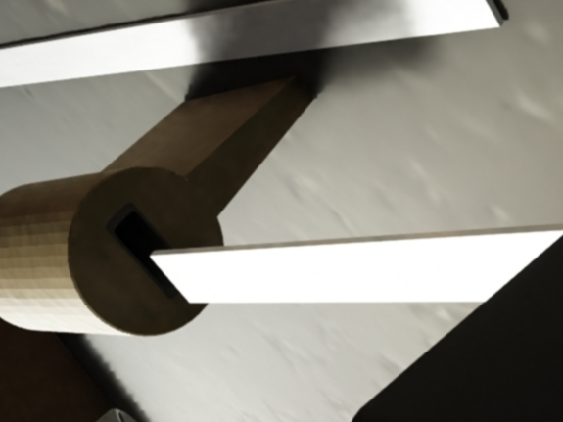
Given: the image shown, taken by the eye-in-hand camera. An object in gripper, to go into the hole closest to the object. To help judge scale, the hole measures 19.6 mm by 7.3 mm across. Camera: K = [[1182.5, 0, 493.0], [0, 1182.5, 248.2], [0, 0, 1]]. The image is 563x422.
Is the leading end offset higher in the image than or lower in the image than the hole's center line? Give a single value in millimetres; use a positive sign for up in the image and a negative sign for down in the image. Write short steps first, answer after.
Leading end at (173, 276), hole at (150, 251)
Gap along the axis ≈ 21.0 mm
Pushed straight in, it lands at (127, 277)
Its miss has a component of 25.5 px down in the image
Scale that way ≈ 4.35 px/mm
Offset = 25.5 / 4.35 = 5.9 mm
Answer: -5.9

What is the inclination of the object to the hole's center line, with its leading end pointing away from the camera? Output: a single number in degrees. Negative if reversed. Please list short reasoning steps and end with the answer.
If it were straight, the object would be seen about 29° from end-on
It's seen about 30° from end-on
Its rear end leans 30 - 29 = 1° away from the camera, so its leading end points toward the camera
Answer: -1

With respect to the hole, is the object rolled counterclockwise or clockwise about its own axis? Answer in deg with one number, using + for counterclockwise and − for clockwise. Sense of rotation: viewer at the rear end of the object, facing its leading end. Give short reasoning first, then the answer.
Across its leading end, its midline runs from (152, 252) to (193, 300)
Matched to the hole, that would run from (151, 252) to (193, 299)
So it's rolled about 1° clockwise
Answer: -1

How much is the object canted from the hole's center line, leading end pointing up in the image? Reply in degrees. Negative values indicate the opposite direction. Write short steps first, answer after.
Leading end at (173, 276)
50 mm back along its center line: (311, 272)
If it were straight, that would be at (307, 274)
The difference has a component of 2.2 px up in the image
At about 5.41 px/mm, that's 2.2 / 5.41 = 0.4 mm
Its rear end leans asin(0.4 / 50) = 0° that way
Answer: 0

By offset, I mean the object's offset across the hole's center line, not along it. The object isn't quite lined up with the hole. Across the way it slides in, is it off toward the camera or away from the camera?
toward
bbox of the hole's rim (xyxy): [112, 209, 187, 292]
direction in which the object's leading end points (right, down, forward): [-0.70, 0.03, 0.71]
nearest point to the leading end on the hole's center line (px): (197, 248)
